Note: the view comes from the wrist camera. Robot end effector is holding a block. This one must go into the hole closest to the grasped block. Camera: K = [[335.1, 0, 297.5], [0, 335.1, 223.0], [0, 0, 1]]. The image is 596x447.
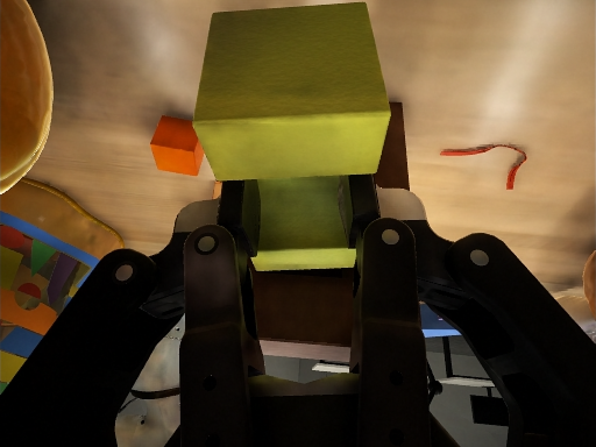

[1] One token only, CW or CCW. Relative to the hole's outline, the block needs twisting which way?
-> CW

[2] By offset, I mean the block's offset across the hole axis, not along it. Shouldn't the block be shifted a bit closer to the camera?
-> No

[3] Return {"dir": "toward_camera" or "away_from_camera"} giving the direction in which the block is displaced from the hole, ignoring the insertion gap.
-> {"dir": "toward_camera"}
